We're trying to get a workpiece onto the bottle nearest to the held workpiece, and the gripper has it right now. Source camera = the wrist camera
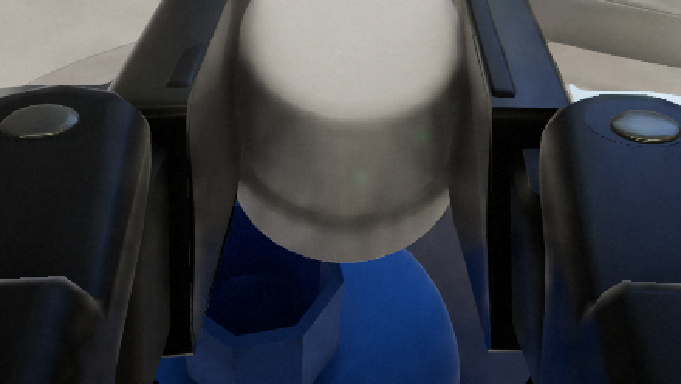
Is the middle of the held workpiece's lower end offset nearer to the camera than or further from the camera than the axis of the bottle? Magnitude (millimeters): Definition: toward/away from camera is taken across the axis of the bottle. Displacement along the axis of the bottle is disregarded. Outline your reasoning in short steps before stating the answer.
Leading end at (345, 156), bottle at (257, 263)
Gap along the axis ≈ 14.2 mm
Pushed straight on, it lands at (341, 220)
Its miss has a component of 40.5 px further from the camera
Scale that way ≈ 7.78 px/mm
Offset = 40.5 / 7.78 = 5.2 mm
=> 5.2 mm further

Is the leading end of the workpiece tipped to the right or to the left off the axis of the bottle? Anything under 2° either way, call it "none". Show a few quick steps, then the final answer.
Leading end at (345, 156)
20 mm back along its center line: (352, 45)
If it were straight, that would be at (352, 44)
The difference has a component of 0.6 px to the left
At about 10.34 px/mm, that's 0.6 / 10.34 = 0.1 mm
Its tail end leans asin(0.1 / 20) = 0° that way
=> none

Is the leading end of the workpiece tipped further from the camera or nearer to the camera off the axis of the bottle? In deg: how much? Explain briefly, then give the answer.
If it were straight, the workpiece would be seen about 32° from end-on
It's seen about 32° from end-on
Its tail end leans 32 - 32 = 0°
=> 0°

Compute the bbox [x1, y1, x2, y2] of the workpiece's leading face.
[229, 64, 458, 264]

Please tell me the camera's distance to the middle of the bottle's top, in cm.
12.4 cm

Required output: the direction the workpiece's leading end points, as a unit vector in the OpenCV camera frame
[-0.10, 0.69, 0.72]

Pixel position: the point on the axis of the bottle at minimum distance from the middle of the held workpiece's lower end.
(254, 200)
